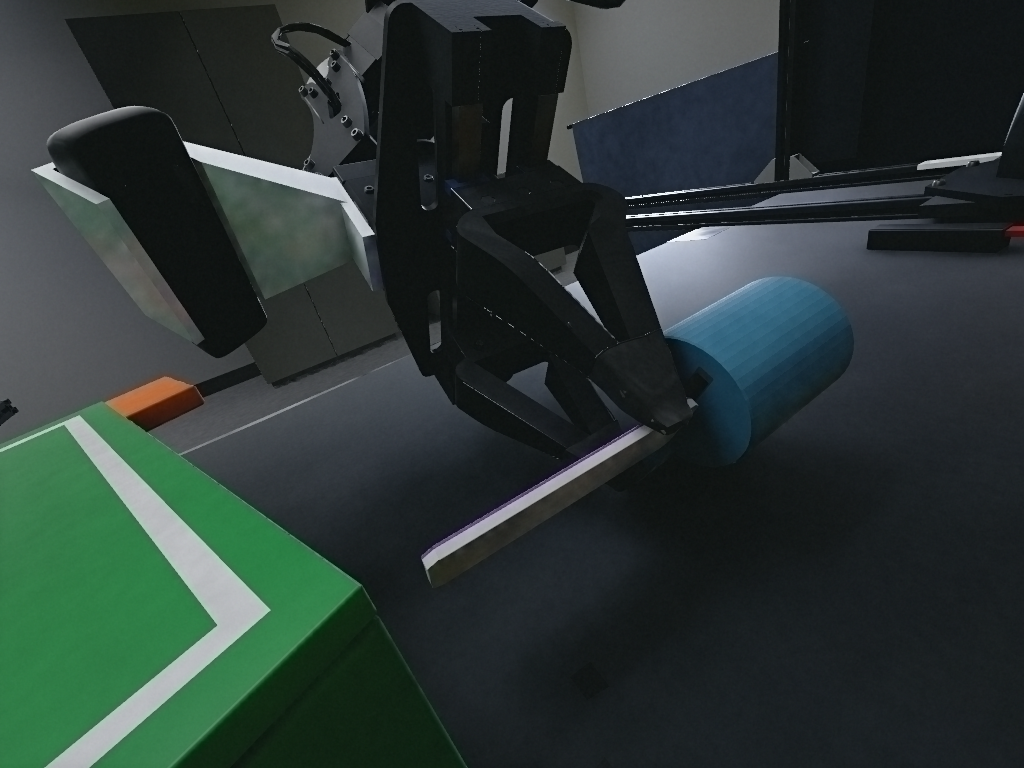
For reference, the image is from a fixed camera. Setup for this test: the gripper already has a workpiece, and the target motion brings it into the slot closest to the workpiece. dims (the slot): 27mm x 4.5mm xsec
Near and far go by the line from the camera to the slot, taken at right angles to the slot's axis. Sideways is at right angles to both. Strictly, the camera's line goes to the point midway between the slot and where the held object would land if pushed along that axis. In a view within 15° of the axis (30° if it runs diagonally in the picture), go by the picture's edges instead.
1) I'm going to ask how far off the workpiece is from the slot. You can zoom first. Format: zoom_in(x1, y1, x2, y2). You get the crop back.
zoom_in(410, 300, 840, 730)
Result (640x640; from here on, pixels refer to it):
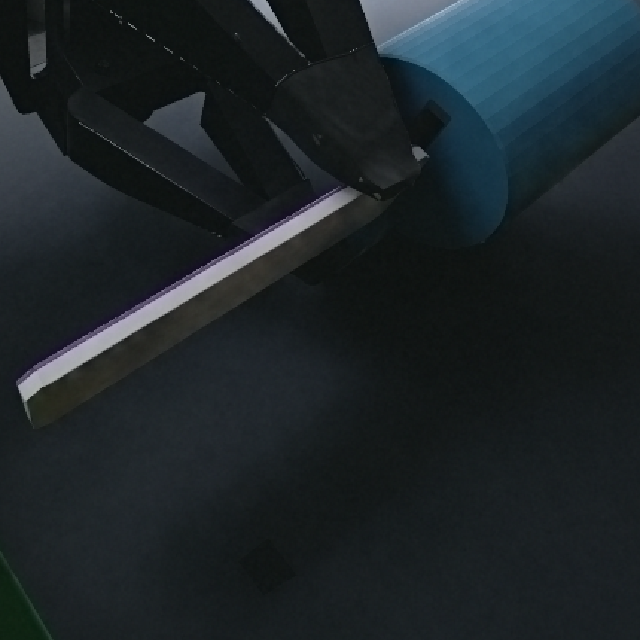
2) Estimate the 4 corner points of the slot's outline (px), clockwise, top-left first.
[426, 106], [445, 124], [385, 195], [370, 180]
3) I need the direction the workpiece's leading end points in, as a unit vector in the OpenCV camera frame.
[0.84, -0.39, 0.37]
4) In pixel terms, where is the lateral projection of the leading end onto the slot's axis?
[400, 157]
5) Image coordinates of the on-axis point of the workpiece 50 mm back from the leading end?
[202, 299]
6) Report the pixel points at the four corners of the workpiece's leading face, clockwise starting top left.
[420, 140], [433, 154], [384, 211], [373, 199]
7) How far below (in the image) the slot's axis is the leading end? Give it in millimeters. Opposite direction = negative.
3.5
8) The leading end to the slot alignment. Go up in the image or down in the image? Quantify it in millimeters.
up, 3.5 mm
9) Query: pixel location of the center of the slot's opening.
[404, 154]
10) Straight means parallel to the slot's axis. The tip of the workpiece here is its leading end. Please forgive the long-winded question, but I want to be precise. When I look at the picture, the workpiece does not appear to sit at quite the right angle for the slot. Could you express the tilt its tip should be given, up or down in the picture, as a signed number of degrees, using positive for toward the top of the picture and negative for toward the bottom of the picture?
+3°
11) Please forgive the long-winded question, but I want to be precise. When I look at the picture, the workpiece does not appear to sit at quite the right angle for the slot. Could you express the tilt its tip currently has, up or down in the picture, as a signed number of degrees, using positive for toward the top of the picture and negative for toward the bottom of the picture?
-3°
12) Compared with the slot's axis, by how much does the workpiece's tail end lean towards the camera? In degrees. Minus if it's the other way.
-1
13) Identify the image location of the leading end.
[401, 178]
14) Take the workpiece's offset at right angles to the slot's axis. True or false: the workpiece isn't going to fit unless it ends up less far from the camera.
True
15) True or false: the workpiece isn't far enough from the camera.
False
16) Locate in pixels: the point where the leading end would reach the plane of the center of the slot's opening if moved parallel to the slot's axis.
[405, 175]
